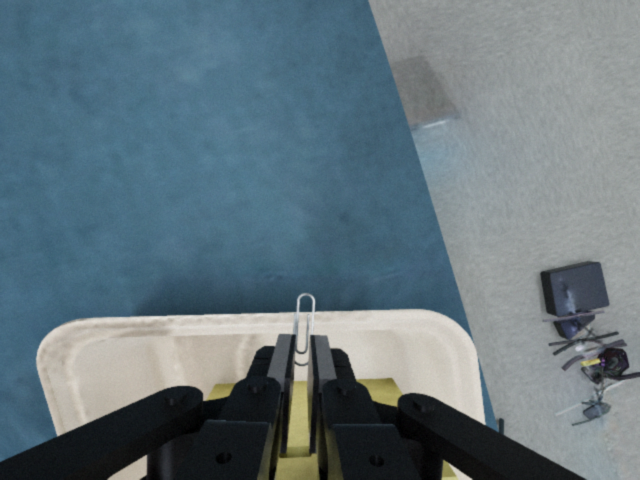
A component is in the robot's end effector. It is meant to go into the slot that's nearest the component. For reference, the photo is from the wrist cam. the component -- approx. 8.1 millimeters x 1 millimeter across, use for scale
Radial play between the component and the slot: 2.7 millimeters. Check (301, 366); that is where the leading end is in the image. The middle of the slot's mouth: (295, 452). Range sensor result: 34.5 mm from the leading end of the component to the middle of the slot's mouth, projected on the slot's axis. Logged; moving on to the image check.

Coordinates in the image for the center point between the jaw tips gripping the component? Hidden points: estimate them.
(301, 366)
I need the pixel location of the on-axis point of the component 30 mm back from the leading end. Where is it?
(305, 293)
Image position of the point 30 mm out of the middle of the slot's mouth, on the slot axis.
(294, 377)
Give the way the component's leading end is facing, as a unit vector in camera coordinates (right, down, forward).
[-0.06, 0.99, 0.13]
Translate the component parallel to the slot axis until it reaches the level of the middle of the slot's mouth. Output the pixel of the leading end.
(301, 452)
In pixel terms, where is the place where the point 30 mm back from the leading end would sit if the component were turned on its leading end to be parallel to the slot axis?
(300, 290)
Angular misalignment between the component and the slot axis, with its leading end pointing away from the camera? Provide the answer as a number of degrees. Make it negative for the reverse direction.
+7
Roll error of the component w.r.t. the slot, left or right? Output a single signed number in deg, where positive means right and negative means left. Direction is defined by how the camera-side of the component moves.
-6
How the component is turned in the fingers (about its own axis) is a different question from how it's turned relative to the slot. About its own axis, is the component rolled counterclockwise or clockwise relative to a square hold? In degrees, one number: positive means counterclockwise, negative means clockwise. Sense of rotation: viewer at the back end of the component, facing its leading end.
-5
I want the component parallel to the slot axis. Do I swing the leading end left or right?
Right
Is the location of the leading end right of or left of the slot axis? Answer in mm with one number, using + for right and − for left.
+2.6
